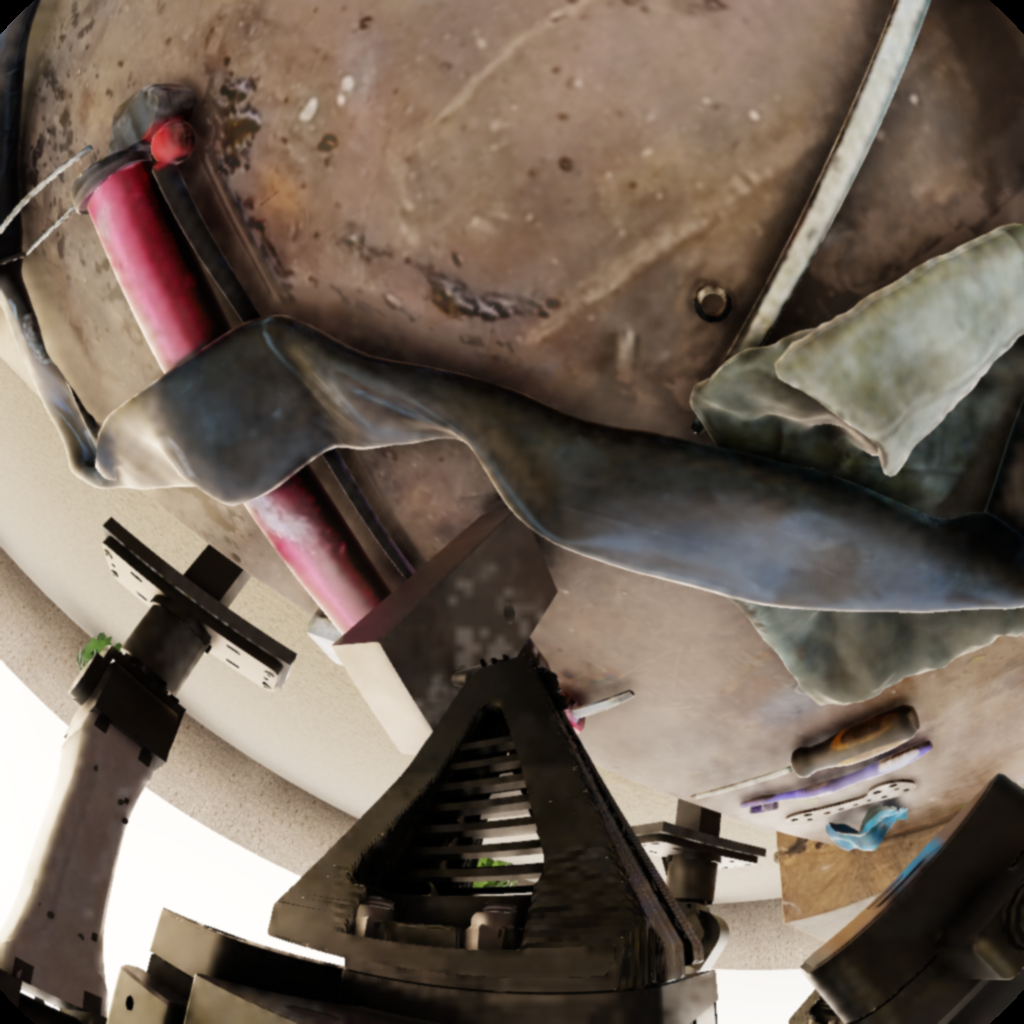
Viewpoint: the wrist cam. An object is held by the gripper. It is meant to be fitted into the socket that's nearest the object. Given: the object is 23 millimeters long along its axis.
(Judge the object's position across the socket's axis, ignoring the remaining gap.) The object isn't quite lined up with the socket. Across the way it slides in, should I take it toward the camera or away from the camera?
away
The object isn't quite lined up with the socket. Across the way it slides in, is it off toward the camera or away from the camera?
toward
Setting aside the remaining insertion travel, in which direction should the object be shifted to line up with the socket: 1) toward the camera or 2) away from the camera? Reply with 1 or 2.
2
